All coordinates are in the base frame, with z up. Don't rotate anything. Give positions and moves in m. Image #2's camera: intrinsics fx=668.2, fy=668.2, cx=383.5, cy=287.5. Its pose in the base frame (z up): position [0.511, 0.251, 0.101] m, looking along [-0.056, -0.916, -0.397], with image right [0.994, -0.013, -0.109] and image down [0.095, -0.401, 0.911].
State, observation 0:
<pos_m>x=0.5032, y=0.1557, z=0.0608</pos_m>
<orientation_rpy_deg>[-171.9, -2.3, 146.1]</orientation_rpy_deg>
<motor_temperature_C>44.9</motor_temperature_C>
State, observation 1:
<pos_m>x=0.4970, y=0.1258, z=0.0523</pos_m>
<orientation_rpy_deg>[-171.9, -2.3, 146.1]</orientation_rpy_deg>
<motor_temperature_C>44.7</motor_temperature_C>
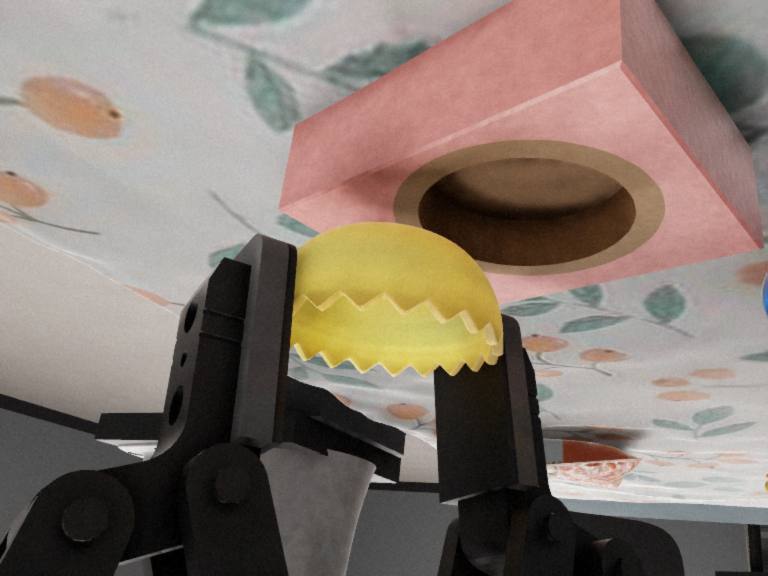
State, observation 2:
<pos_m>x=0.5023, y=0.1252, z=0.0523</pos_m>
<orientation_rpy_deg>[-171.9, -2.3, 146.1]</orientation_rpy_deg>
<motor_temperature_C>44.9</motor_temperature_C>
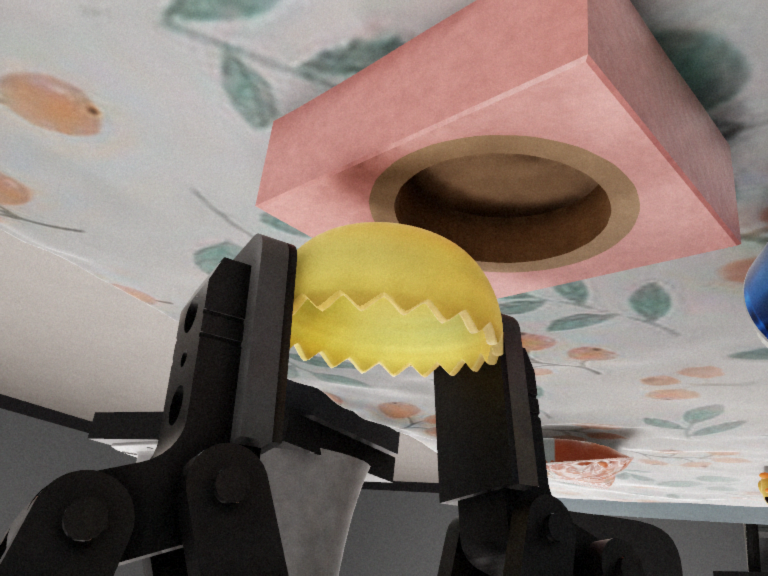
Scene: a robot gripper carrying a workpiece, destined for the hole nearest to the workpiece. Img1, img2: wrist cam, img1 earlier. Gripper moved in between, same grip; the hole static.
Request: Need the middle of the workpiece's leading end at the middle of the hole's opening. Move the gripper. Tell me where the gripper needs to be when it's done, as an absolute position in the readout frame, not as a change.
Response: x=0.5249, y=0.1203, z=0.0396
